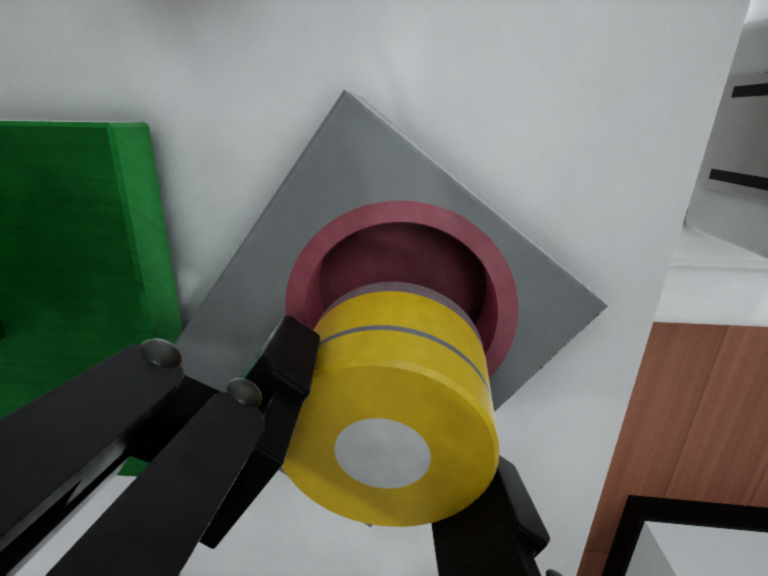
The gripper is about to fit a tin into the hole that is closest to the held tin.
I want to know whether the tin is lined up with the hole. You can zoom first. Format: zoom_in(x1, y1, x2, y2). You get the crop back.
zoom_in(130, 180, 500, 550)
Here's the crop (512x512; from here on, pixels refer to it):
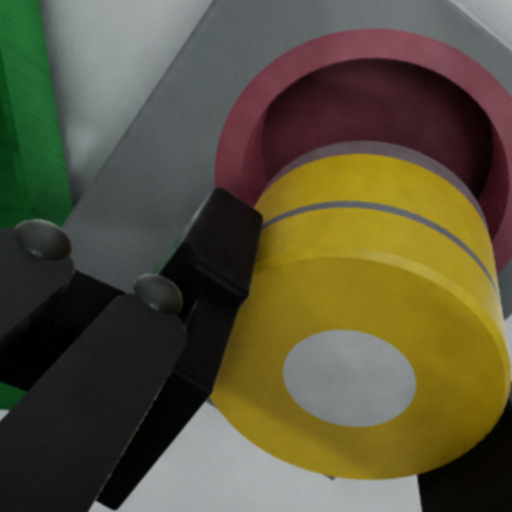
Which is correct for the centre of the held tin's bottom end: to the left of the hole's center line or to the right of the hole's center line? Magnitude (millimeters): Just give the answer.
Left, 0.2 mm
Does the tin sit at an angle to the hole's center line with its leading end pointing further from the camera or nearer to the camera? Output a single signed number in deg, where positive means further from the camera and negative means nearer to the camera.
-6
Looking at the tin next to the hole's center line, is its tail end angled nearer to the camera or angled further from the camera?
Further
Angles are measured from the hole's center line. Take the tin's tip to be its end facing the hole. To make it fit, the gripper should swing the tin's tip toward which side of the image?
Left
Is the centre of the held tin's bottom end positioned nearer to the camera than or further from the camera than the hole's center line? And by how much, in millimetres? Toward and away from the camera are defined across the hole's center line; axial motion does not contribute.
Further, 8.8 mm
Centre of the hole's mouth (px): (373, 189)
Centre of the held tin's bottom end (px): (368, 246)
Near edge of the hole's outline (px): (382, 58)
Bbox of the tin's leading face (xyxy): [252, 140, 489, 335]
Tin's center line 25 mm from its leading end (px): (350, 367)
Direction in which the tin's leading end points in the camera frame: [0.11, -0.45, 0.88]
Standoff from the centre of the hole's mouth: 2.4 mm
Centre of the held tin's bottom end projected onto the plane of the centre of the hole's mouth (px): (368, 239)
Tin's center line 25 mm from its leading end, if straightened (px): (360, 350)
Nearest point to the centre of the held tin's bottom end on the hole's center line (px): (372, 196)
